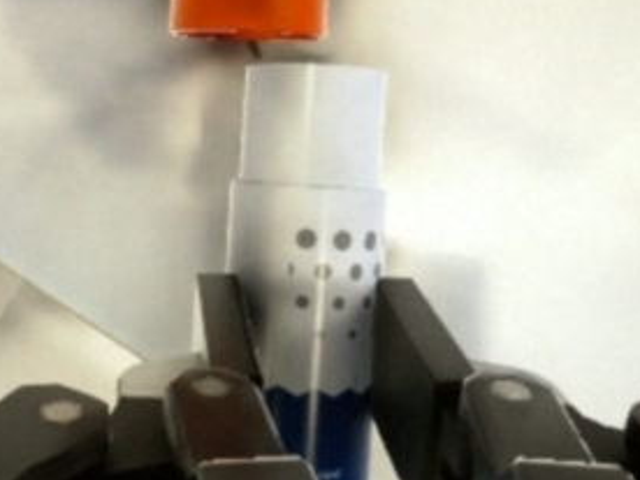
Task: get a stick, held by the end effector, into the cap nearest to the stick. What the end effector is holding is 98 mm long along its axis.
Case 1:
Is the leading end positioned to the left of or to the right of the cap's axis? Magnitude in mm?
12 mm right
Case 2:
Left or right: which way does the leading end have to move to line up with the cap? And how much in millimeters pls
12 mm left
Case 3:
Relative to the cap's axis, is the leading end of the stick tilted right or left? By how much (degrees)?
1° right
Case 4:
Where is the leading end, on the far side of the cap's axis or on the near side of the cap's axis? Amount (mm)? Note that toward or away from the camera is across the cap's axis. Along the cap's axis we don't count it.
Hard to tell from this view: probably between 12 mm to the near side and 15 mm to the far side. I'd look again from closer, or from another side.
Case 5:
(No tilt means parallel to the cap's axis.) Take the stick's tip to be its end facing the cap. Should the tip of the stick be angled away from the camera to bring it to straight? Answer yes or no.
no
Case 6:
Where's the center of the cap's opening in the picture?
(247, 36)
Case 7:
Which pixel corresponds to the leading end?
(315, 70)
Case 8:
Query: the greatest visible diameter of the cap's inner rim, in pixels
143
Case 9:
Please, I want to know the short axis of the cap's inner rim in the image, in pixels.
8
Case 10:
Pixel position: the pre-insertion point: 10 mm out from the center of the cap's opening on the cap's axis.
(244, 93)
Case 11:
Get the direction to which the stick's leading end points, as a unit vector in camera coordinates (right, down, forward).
[0.06, -1.00, -0.03]
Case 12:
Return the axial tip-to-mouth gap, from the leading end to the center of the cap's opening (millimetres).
6
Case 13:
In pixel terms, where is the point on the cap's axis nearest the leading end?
(245, 69)
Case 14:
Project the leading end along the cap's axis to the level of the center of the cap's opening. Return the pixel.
(317, 36)
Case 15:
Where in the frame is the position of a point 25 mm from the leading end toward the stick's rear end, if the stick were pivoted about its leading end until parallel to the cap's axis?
(308, 217)
